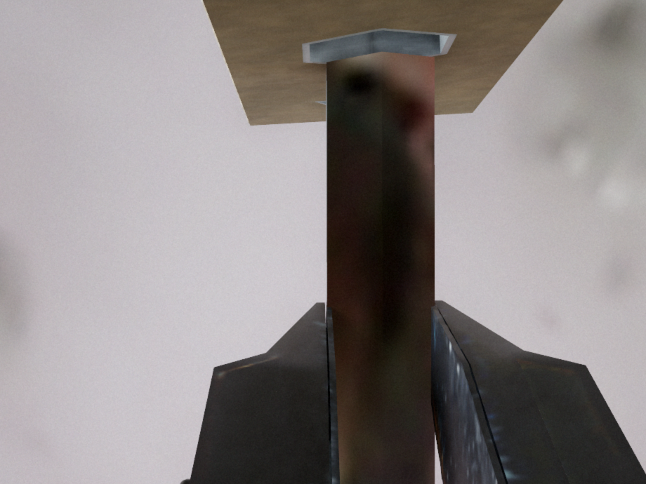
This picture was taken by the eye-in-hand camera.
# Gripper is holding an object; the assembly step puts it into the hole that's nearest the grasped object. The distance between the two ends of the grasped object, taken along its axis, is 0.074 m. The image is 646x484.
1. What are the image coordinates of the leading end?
[378, 67]
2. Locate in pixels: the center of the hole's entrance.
[377, 49]
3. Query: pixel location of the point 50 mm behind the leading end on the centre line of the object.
[392, 456]
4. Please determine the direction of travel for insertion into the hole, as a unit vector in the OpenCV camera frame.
[-0.05, -1.00, -0.03]
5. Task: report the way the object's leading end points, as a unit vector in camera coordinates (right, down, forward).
[-0.04, -1.00, 0.01]
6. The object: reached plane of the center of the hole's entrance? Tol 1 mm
yes
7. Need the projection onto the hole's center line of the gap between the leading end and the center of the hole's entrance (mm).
0.8 mm
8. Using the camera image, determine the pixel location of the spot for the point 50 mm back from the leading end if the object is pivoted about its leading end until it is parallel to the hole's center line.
[396, 454]
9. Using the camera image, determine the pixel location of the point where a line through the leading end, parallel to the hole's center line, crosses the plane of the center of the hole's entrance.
[378, 61]
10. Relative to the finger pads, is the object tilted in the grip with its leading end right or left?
left
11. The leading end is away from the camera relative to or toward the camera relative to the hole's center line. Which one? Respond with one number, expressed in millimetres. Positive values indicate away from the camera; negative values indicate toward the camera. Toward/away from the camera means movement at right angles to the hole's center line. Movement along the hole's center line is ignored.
6.3
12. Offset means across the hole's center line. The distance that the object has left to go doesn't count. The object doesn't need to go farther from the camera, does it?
No, it doesn't.
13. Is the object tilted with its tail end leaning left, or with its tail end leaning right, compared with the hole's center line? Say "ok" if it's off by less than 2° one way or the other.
ok
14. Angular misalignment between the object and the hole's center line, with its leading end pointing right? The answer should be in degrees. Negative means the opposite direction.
1
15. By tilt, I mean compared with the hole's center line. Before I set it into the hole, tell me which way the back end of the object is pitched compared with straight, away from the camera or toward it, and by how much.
Toward the camera by 2°
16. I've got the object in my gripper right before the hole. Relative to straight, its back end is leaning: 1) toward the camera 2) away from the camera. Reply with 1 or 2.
1
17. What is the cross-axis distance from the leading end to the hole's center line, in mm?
6.3 mm
